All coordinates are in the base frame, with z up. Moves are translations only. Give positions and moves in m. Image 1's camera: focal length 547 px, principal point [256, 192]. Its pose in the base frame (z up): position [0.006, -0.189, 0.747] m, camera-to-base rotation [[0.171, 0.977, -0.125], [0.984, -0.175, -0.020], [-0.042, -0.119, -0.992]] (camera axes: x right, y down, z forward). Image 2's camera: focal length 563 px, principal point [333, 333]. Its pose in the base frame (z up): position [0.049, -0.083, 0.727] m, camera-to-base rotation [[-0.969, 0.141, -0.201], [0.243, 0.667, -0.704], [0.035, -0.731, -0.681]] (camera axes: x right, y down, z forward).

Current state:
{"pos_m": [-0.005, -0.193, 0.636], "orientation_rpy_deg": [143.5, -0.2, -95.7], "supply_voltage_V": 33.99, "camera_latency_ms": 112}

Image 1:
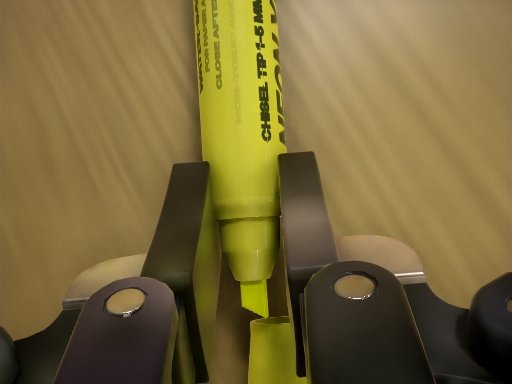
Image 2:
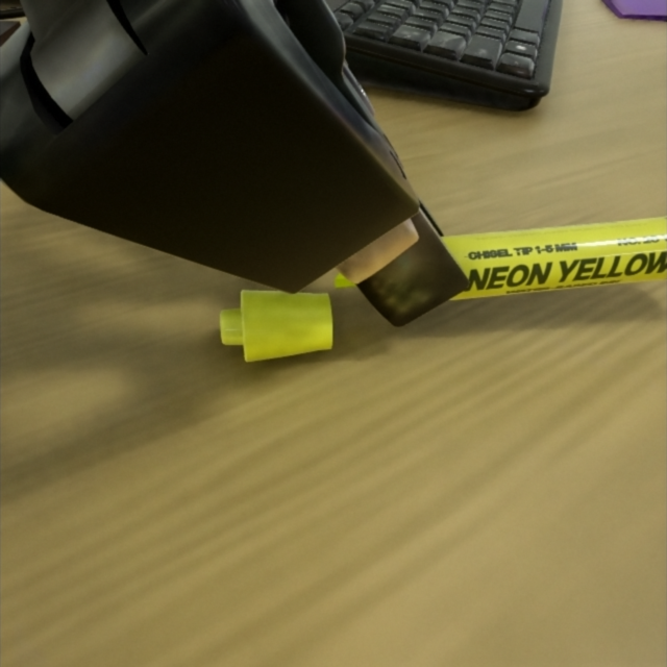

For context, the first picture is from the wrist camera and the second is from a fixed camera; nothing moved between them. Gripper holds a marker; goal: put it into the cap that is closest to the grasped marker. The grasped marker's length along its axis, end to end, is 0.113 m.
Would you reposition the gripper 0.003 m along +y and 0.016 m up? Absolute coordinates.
[-0.005, -0.190, 0.652]
